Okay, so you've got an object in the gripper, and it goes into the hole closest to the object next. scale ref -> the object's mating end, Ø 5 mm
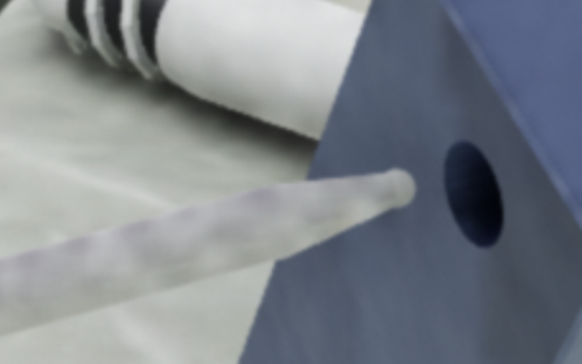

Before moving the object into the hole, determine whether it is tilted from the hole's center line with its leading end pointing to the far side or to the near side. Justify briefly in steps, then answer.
If it were straight, the object would be seen about 63° from end-on
It's seen about 67° from end-on
Its rear end leans 67 - 63 = 4° to the far side, so its leading end points to the near side
=> near side
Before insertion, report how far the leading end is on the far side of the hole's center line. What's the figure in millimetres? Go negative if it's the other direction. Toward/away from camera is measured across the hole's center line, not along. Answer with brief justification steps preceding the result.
Leading end at (413, 183), hole at (473, 194)
Gap along the axis ≈ 4.1 mm
Pushed straight in, it lands at (464, 169)
Its miss has a component of 1.2 px to the far side
Scale that way ≈ 6.93 px/mm
Offset = 1.2 / 6.93 = 0.2 mm
=> +0.2
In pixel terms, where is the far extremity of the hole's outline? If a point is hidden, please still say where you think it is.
(448, 201)
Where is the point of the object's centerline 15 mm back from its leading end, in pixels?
(212, 239)
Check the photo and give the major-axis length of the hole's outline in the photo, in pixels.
111 px
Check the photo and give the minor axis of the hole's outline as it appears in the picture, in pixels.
53 px
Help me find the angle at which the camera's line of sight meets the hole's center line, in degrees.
62 degrees
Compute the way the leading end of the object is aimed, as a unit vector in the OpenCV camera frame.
[0.90, -0.25, 0.35]
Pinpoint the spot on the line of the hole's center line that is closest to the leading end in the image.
(421, 209)
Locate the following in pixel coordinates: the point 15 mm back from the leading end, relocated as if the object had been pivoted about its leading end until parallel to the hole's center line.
(219, 238)
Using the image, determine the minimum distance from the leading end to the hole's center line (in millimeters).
1.8 mm
